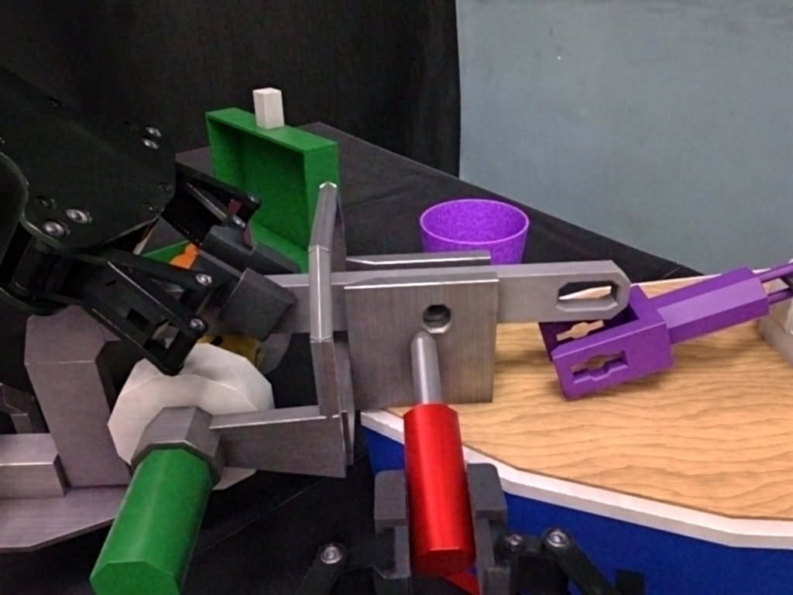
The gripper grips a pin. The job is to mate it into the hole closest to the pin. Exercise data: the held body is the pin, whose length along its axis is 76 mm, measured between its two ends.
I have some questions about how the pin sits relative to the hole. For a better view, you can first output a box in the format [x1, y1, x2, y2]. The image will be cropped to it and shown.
[350, 290, 470, 410]
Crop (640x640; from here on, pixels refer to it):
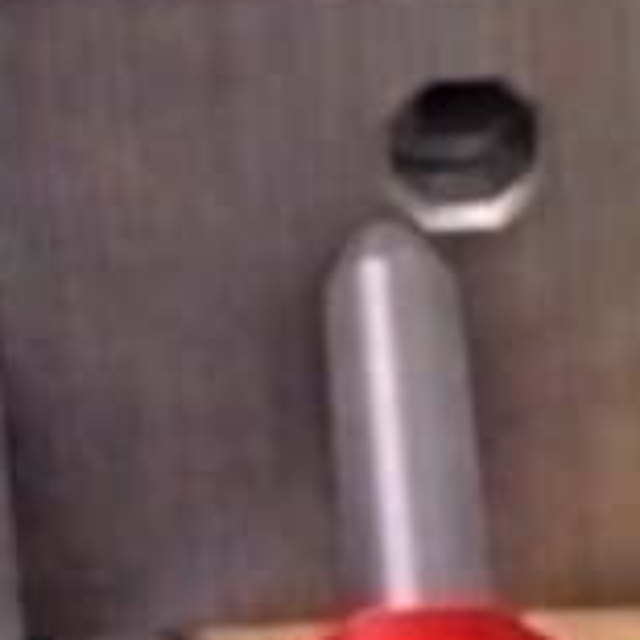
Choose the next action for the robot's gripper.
Tilt the pin's back end 14° closer to the camera, pivoting on its leading end. Move the pin 5.7 mm right and 4.4 mm closer to the camera. Then slide it straight in.
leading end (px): [385, 241]
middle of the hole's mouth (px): [466, 151]
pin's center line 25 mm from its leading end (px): [416, 567]
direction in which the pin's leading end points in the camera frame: [-0.04, -0.70, 0.71]
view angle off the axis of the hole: 33°
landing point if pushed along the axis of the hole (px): [383, 221]
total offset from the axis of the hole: 7.2 mm
